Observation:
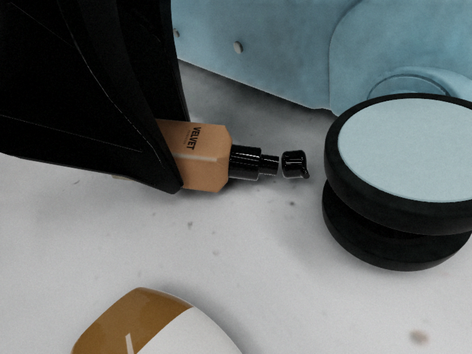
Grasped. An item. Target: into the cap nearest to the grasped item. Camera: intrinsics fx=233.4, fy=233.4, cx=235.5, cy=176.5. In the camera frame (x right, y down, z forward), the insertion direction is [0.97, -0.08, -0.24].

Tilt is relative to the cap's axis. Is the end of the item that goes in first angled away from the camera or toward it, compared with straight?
away

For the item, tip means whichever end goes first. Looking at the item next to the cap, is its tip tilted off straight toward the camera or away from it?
Its tip is tilted off away from the camera.

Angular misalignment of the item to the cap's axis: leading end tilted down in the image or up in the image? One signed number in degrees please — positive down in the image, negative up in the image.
11.8

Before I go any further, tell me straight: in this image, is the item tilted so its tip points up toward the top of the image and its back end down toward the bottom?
No
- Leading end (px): (277, 165)
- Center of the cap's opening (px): (282, 165)
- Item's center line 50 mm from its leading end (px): (190, 155)
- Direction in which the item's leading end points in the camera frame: [0.99, 0.12, -0.04]
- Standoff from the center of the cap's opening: 2.9 mm
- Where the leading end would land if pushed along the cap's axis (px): (282, 165)
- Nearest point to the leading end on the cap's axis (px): (276, 165)
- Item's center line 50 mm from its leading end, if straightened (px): (195, 172)
